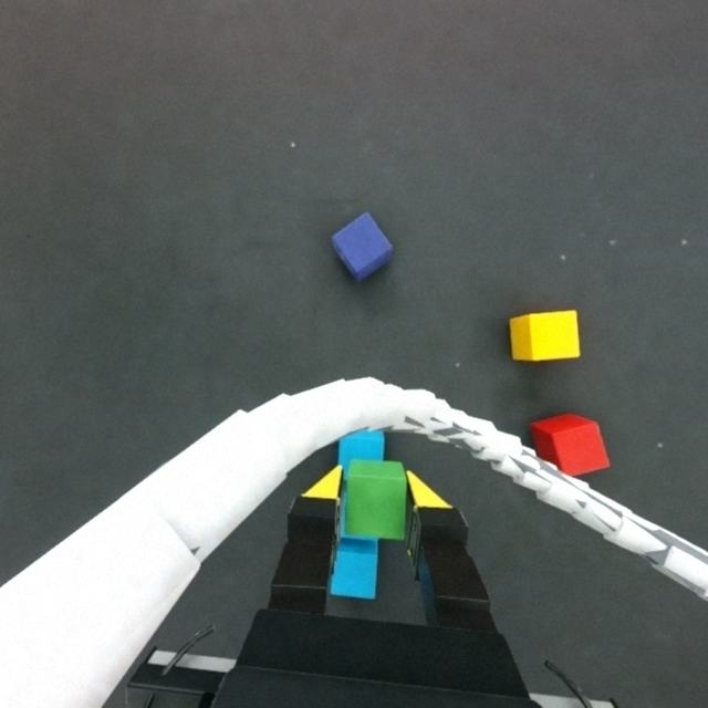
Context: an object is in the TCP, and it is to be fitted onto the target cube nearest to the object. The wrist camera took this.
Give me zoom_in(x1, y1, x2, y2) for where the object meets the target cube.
zoom_in(310, 420, 430, 540)
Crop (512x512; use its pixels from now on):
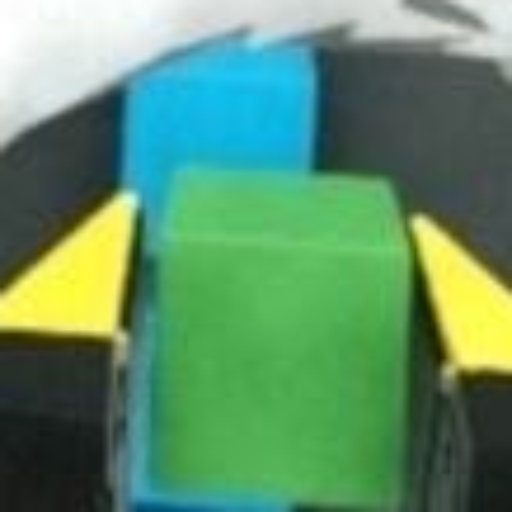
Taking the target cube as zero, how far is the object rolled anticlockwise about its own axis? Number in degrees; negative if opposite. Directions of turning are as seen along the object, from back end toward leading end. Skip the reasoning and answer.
1
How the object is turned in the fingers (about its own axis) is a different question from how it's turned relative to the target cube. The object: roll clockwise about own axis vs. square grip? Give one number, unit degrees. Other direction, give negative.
-1
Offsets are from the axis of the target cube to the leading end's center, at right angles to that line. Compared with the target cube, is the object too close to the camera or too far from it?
Too far
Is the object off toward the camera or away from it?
away
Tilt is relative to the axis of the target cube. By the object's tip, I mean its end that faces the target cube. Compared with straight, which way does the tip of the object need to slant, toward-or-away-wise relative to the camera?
Toward the camera
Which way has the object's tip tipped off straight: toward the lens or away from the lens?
Away from the lens, by 4°.
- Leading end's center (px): (277, 281)
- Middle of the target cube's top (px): (215, 168)
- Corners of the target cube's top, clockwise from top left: (127, 66), (316, 80), (305, 271), (116, 255)
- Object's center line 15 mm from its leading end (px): (277, 323)
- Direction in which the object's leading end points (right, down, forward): [0.06, 0.06, 1.00]
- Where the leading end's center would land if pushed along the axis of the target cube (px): (275, 209)
